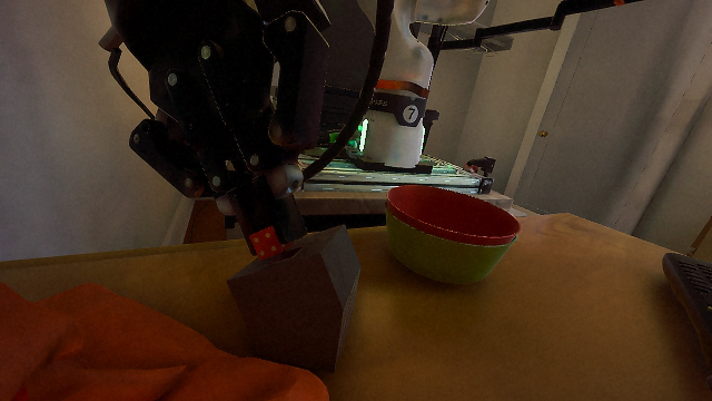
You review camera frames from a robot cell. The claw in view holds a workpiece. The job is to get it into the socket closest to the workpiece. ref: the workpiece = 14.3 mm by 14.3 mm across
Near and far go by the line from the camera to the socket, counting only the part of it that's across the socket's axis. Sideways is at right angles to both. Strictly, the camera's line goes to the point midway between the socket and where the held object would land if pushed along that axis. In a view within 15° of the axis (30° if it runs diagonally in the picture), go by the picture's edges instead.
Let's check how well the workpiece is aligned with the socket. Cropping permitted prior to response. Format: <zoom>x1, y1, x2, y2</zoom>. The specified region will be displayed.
<zoom>200, 170, 320, 290</zoom>
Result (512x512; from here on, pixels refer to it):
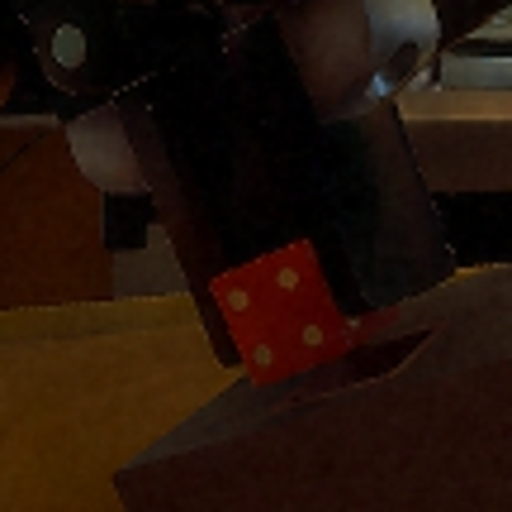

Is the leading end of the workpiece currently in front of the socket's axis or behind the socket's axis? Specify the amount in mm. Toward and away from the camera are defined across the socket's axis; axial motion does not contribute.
Can't tell exactly from this view: probably between 1 mm in front and 10 mm behind. A closer look or another angle would help.

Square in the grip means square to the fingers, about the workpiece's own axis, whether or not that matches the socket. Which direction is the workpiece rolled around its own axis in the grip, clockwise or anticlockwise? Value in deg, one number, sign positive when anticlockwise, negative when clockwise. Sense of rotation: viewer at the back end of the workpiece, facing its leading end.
4

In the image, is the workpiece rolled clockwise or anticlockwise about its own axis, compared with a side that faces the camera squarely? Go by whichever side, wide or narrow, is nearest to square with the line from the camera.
clockwise

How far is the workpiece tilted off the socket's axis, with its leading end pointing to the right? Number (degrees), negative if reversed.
1

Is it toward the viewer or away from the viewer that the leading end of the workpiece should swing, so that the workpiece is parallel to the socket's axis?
away

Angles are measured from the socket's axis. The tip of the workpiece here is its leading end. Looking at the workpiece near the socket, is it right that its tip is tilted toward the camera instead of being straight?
Yes
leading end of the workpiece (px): (332, 352)
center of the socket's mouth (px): (365, 363)
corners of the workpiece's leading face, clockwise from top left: (253, 391), (315, 352), (405, 316), (350, 352)
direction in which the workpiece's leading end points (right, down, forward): [0.39, 0.92, 0.03]
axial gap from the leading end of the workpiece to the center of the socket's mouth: 3 mm
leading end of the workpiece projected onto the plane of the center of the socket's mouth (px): (340, 371)
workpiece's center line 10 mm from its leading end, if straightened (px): (301, 279)
